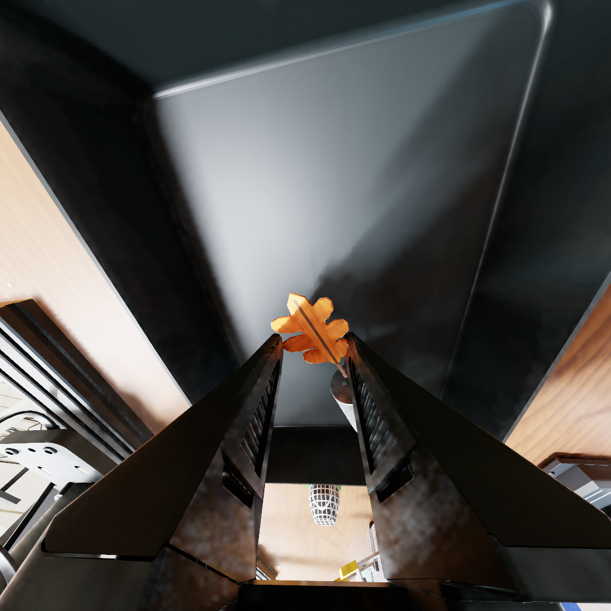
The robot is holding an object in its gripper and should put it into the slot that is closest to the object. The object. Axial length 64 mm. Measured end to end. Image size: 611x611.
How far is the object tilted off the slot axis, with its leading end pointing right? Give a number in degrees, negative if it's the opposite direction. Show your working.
Leading end at (346, 376)
50 mm back along its center line: (305, 315)
If it were straight, that would be at (310, 311)
The difference has a component of 6.7 px left
At about 1.99 px/mm, that's 6.7 / 1.99 = 3.4 mm
Its rear end leans asin(3.4 / 50) = 4° that way, so its leading end points right
Answer: 4
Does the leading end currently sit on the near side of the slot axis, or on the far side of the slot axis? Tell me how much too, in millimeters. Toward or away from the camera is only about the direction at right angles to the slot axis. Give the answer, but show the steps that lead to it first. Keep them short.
Leading end at (346, 376), slot at (353, 380)
Gap along the axis ≈ 0.8 mm
Pushed straight in, it lands at (347, 377)
Its miss has a component of 5.8 px to the far side
Scale that way ≈ 1.36 px/mm
Offset = 5.8 / 1.36 = 4.3 mm
Answer: far side, 4.3 mm
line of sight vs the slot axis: 41°
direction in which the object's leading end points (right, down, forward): [0.50, 0.76, 0.40]
